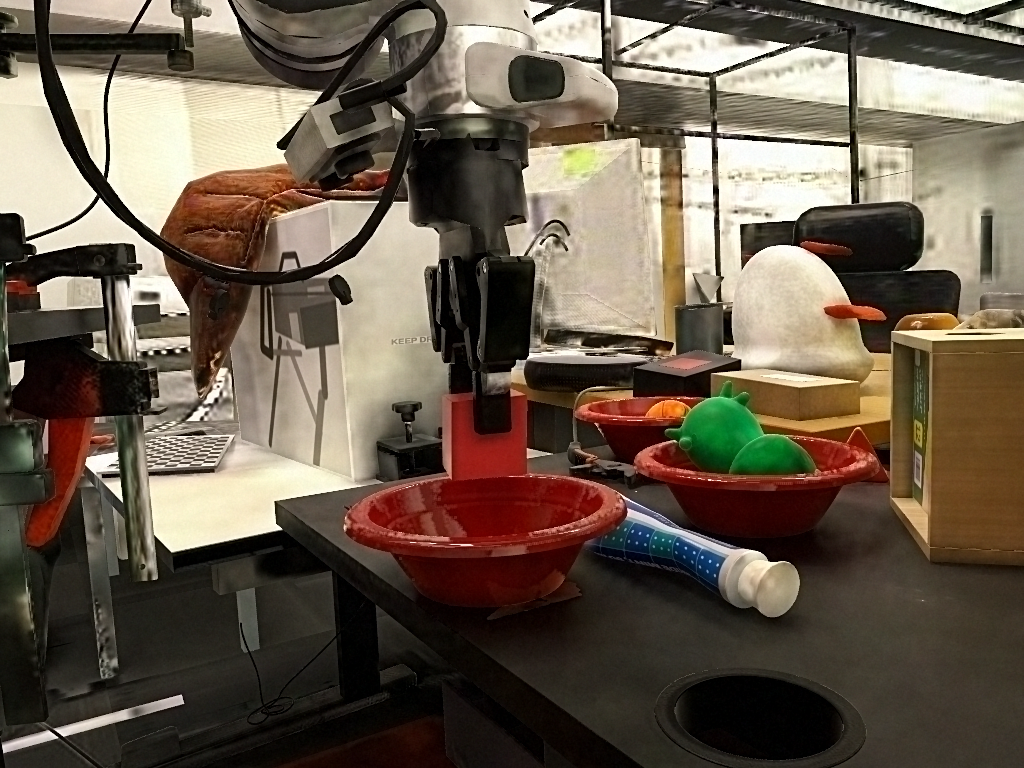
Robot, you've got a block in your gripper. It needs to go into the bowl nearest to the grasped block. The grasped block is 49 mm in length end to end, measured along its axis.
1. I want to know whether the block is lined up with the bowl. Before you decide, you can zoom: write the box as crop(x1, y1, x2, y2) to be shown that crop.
crop(320, 300, 700, 680)
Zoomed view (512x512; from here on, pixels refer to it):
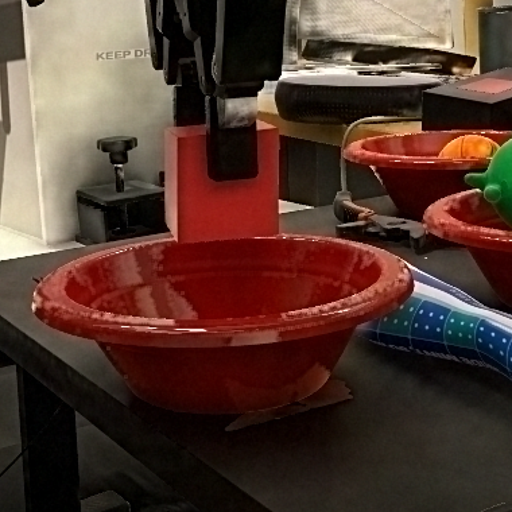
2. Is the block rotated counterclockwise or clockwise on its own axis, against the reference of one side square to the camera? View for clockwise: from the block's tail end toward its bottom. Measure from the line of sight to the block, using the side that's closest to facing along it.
counterclockwise
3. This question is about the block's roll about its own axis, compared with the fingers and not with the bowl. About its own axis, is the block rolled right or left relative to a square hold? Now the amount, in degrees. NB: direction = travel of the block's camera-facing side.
8° left
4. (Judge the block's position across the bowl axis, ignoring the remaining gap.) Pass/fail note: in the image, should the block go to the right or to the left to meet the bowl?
To the right
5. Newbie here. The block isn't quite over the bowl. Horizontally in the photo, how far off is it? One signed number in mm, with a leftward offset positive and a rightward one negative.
+1.1 mm
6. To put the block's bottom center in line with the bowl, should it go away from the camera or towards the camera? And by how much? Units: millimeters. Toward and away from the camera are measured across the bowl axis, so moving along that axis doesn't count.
Hard to tell from this view: somewhere between 5.0 mm towards and 6.0 mm away. A closer look or another angle would help.
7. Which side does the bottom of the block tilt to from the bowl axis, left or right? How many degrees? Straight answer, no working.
1° left
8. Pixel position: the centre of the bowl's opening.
(224, 272)
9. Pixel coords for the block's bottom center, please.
(220, 229)
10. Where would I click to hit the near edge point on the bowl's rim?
(227, 318)
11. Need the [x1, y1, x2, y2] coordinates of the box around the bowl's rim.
[64, 236, 381, 319]
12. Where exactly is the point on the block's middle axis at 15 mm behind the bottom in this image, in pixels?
(218, 197)
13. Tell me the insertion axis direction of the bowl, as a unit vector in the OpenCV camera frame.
[0.05, 0.99, 0.11]
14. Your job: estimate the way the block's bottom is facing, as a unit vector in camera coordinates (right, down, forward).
[0.04, 0.99, 0.11]
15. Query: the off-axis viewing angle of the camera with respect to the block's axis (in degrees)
78
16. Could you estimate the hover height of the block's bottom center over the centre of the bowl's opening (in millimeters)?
20.5
